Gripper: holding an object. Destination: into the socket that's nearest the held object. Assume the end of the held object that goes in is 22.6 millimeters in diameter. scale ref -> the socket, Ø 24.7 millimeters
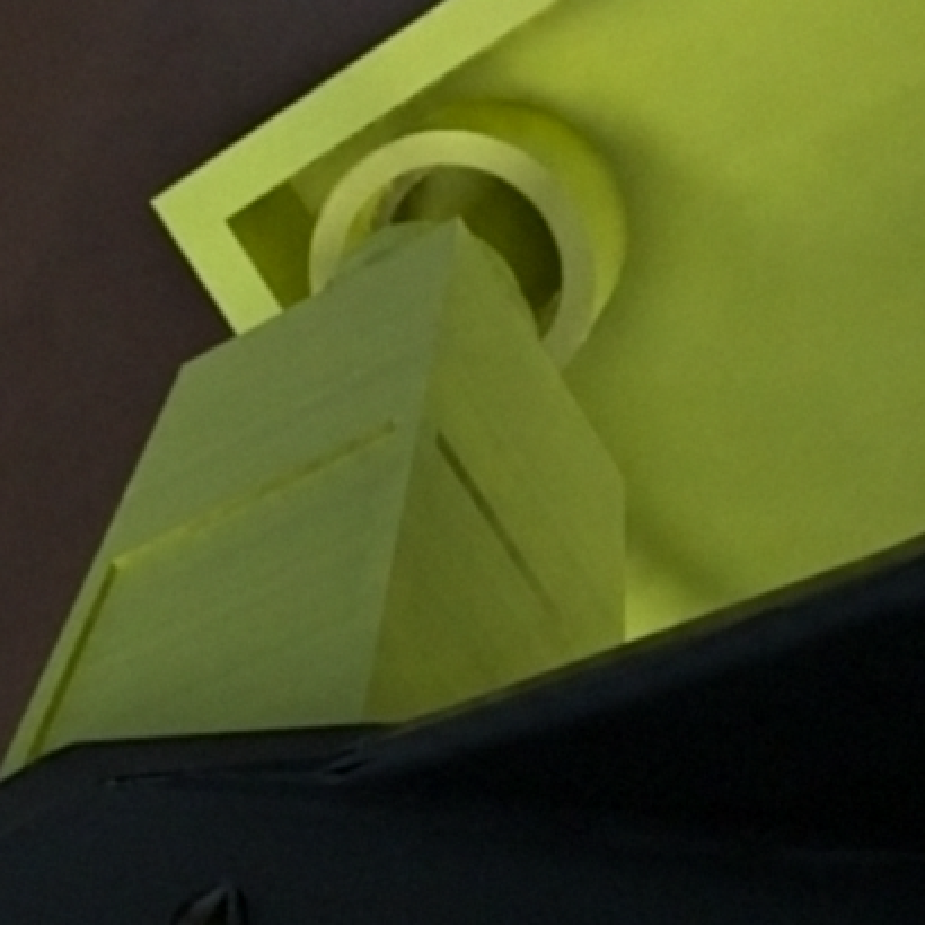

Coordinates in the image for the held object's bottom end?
[424, 310]
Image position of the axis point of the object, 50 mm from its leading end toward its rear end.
[371, 559]
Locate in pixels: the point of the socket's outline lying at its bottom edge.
[446, 386]
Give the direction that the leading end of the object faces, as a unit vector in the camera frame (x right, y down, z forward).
[0.15, -0.47, 0.87]
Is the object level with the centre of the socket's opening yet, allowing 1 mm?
no
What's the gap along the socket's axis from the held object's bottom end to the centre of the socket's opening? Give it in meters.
0.013 m
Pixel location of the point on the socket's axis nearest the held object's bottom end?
[423, 303]
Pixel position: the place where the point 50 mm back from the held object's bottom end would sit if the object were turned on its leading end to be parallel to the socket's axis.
[283, 456]
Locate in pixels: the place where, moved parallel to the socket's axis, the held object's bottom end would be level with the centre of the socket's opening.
[450, 283]
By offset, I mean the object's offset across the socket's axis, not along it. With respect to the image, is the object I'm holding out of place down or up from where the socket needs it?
down
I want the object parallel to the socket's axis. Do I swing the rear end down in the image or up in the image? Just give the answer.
up
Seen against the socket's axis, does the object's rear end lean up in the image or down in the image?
down
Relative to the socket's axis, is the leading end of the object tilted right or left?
left
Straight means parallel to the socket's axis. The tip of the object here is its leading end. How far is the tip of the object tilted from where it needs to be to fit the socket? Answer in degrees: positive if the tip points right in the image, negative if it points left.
-8°
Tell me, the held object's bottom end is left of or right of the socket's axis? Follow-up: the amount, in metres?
0.000 m
